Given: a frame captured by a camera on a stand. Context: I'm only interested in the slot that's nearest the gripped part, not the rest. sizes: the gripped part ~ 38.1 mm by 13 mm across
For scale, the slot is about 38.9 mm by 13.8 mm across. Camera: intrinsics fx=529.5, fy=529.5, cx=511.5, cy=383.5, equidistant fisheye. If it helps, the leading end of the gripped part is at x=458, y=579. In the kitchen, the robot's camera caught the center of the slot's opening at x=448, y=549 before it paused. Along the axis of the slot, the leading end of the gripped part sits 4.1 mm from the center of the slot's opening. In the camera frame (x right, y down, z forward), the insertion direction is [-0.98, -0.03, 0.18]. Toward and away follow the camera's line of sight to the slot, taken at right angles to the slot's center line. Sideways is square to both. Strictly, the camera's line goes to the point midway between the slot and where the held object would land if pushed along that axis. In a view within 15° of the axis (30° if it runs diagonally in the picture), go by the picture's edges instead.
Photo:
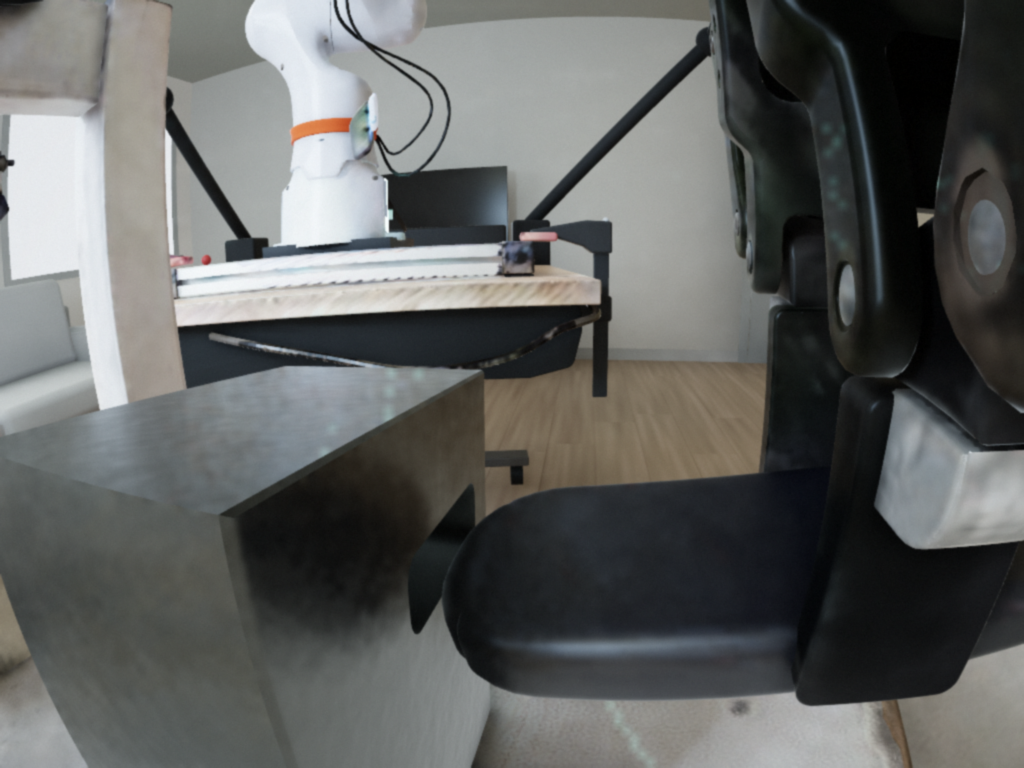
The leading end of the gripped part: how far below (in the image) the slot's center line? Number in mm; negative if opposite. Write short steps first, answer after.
Leading end at x=458, y=579, slot at x=448, y=549
Gap along the axis ≈ 4.1 mm
Pushed straight in, it lands at x=433, y=576
Its miss has a component of 28.5 px toward the bottom of the picture
Scale that way ≈ 5.82 px/mm
Offset = 28.5 / 5.82 = 4.9 mm
=> 4.9
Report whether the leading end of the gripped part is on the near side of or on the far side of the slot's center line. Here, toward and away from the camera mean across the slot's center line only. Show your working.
Leading end at x=458, y=579, slot at x=448, y=549
Gap along the axis ≈ 4.1 mm
Pushed straight in, it lands at x=433, y=576
Its miss has a component of 11.1 px to the near side
Scale that way ≈ 1.69 px/mm
Offset = 11.1 / 1.69 = 6.6 mm
=> Near side
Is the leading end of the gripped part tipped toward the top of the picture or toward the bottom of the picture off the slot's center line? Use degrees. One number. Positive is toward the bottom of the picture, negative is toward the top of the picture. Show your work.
Leading end at x=458, y=579
50 mm back along its center line: x=783, y=570
If it were straight, that would be at x=770, y=592
The difference has a component of 22.5 px toward the top of the picture
At about 6.53 px/mm, that's 22.5 / 6.53 = 3.4 mm
Its tail end leans asin(3.4 / 50) = 4° that way, so its leading end points toward the bottom of the picture
=> 4
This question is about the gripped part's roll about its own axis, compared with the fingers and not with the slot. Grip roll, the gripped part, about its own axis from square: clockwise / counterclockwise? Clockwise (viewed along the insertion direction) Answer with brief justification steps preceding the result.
Across its leading end, its midline runs from x=448, y=553 to x=466, y=603
Square in the fingers, that would run from x=450, y=550 to x=465, y=606
So it's rolled about 7° counterclockwise
=> Counterclockwise
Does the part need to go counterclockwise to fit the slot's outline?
No
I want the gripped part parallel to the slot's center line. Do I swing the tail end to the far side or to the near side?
Far side
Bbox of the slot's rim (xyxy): [405, 477, 475, 644]
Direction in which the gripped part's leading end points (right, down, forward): [-0.95, 0.09, 0.30]
